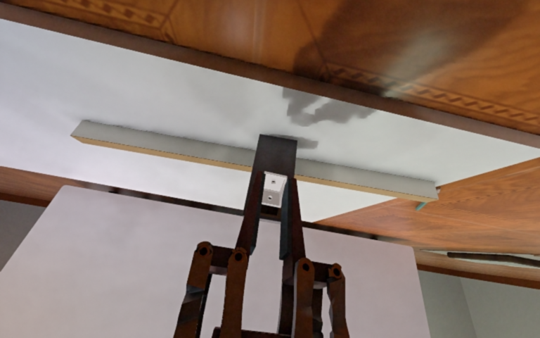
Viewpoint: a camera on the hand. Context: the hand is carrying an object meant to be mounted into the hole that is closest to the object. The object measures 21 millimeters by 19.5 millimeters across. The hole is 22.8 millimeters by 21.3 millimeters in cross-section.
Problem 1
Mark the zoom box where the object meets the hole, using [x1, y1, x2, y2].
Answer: [210, 160, 310, 260]
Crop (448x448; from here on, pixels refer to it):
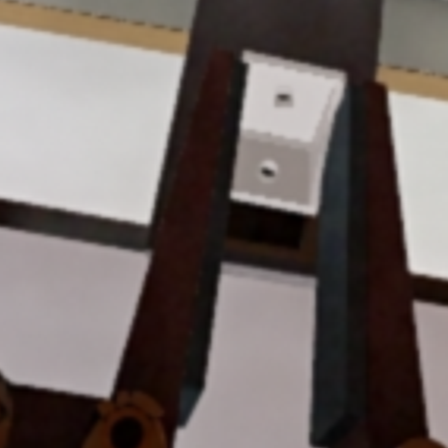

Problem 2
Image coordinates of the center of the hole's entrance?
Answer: (265,199)

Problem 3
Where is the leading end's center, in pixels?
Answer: (267,167)

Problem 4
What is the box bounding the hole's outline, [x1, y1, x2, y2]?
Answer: [211, 150, 316, 250]

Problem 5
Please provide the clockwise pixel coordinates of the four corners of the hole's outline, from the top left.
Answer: (226,150), (316,165), (305,250), (211,235)

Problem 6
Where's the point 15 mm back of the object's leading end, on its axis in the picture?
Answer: (284,119)

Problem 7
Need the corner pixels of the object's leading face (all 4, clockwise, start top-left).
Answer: (223,123), (316,143), (314,215), (212,194)

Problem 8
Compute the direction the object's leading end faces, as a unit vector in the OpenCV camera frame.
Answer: [-0.23, 0.74, 0.64]

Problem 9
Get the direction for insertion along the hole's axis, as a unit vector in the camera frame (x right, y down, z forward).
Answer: [-0.08, 0.41, 0.91]

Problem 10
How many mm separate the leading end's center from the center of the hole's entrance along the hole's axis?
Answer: Hard to tell from nearly end-on: about 26 to 46 mm. A look from the side would settle it.

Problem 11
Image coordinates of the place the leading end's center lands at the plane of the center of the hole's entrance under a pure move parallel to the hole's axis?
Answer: (257,197)

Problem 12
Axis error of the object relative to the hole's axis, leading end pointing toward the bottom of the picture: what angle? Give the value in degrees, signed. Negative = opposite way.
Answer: 24

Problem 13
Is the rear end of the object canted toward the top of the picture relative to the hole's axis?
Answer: Yes

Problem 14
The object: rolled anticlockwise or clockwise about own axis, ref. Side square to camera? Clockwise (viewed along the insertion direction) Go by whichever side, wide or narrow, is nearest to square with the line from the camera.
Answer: Anticlockwise

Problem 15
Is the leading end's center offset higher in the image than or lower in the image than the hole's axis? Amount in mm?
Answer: 0 mm

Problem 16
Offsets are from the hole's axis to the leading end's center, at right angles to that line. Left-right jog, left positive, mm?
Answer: -2 mm

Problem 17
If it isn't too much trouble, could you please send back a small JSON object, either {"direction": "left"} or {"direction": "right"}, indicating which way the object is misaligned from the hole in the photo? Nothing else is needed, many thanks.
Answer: {"direction": "left"}

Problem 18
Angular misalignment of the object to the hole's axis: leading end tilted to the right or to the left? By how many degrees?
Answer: 9° left

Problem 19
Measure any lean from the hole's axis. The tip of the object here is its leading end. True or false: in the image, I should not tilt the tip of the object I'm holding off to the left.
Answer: True
